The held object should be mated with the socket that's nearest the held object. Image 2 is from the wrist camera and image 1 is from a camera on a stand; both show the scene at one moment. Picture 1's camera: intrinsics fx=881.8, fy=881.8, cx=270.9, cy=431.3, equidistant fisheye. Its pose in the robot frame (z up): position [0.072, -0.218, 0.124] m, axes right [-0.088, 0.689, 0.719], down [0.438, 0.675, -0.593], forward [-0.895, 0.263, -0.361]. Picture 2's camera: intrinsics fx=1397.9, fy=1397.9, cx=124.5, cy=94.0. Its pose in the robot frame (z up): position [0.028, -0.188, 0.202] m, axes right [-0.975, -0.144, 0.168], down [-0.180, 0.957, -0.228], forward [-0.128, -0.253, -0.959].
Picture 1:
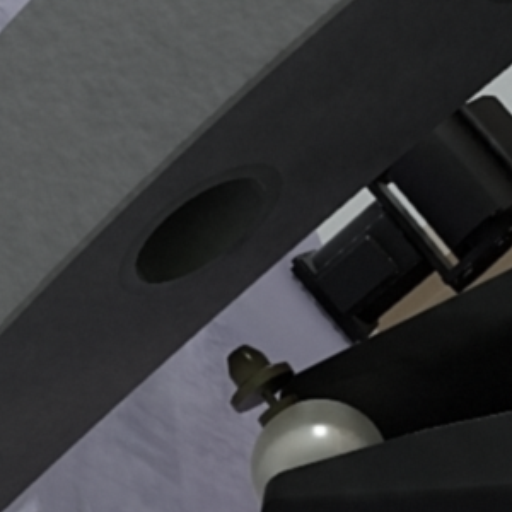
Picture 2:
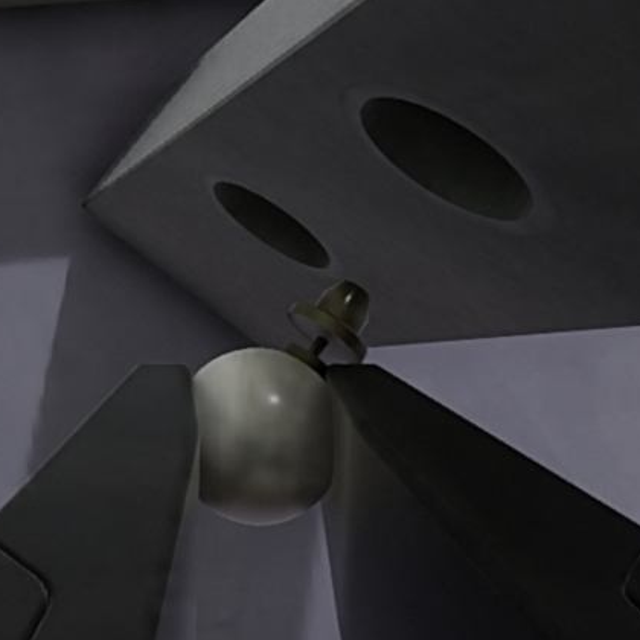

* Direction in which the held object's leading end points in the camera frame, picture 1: [-0.56, -0.80, 0.19]
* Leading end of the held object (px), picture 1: (236, 350)
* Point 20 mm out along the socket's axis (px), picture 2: (303, 371)
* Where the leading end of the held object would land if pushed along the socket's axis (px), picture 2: (431, 178)
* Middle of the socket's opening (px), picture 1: (202, 232)

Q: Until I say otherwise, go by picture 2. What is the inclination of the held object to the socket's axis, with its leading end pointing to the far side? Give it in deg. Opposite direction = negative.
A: -0.1

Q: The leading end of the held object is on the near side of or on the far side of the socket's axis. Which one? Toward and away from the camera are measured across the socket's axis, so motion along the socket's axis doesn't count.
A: Far side

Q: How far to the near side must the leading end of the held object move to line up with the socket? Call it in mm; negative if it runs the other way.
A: 4.7
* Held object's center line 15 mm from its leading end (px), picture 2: (250, 446)
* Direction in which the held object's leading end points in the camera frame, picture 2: [0.59, -0.76, 0.28]
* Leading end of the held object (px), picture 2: (358, 287)
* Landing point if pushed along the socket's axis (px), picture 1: (174, 264)
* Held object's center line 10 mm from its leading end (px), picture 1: (295, 434)
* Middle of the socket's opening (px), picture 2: (444, 160)
